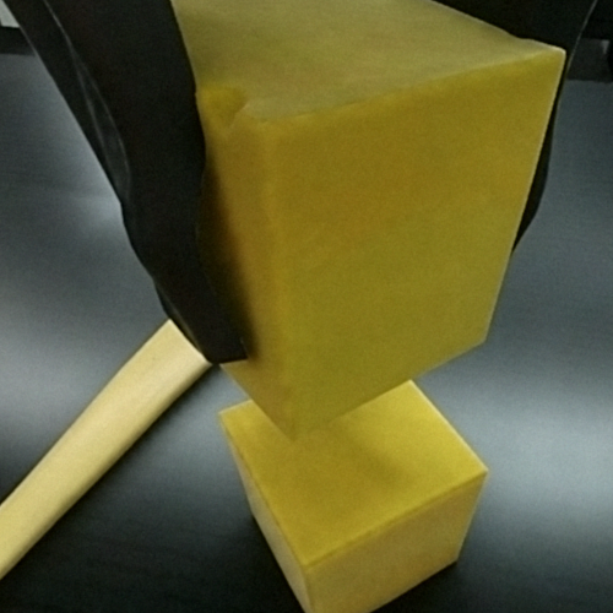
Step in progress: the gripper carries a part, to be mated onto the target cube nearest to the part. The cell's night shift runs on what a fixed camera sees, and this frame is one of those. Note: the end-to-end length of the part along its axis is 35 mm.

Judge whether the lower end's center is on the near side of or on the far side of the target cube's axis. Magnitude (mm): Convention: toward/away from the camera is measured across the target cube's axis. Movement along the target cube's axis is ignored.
Far side, 7.8 mm
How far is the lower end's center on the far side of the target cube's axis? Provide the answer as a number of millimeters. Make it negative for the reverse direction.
7.8
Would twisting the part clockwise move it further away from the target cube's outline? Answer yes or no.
No
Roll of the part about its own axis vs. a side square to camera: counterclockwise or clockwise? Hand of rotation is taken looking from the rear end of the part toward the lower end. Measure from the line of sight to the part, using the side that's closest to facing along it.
Counterclockwise
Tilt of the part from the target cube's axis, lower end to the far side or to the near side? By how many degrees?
Near side, 1 degree
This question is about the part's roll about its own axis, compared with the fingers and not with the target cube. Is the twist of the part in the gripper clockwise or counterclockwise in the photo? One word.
counterclockwise
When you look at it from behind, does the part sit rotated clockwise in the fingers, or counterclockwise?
counterclockwise
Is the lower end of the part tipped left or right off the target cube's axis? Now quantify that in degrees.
Left, 1 degree
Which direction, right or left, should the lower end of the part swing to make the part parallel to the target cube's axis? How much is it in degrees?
Right, 1 degree
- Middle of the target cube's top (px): (348, 438)
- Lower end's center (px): (324, 326)
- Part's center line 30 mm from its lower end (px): (316, 80)
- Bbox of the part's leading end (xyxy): [167, 241, 485, 450]
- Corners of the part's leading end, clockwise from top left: (167, 309), (350, 241), (485, 343), (287, 450)
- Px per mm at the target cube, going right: 6.0
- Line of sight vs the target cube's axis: 39 degrees
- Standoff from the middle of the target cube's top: 16.9 mm
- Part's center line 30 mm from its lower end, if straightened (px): (311, 82)
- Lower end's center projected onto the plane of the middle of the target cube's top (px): (329, 404)
